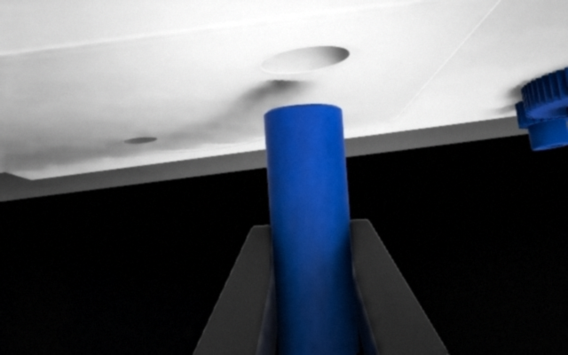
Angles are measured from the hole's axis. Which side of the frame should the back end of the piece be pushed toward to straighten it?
Right
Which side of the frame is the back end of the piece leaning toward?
Left
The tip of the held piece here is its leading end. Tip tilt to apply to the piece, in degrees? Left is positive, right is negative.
+4.1°
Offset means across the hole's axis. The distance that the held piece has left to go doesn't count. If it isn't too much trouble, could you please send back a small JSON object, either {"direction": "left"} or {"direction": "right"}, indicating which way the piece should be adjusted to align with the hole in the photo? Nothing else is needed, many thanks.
{"direction": "right"}
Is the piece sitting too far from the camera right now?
Yes
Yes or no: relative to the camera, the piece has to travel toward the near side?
Yes
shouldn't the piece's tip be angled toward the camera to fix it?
no
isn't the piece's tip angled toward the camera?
yes
